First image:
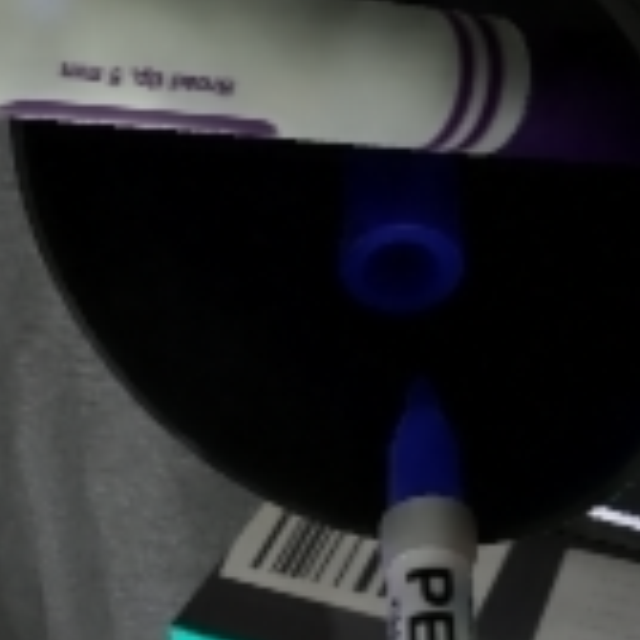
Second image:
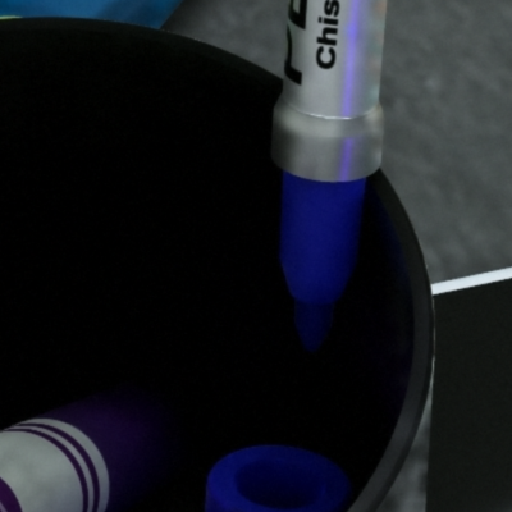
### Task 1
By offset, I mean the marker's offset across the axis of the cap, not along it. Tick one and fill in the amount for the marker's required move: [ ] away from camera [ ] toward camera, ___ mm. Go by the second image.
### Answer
Toward camera, 3.0 mm
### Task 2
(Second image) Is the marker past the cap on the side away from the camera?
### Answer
Yes
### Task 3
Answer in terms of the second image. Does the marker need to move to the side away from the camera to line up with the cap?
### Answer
No
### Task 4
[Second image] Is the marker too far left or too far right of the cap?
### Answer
right
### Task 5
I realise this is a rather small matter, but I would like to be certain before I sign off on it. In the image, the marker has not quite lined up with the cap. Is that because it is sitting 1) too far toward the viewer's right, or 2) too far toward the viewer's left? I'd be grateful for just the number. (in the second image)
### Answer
1
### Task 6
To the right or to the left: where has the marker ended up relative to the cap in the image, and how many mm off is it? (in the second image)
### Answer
To the right, 2.0 mm
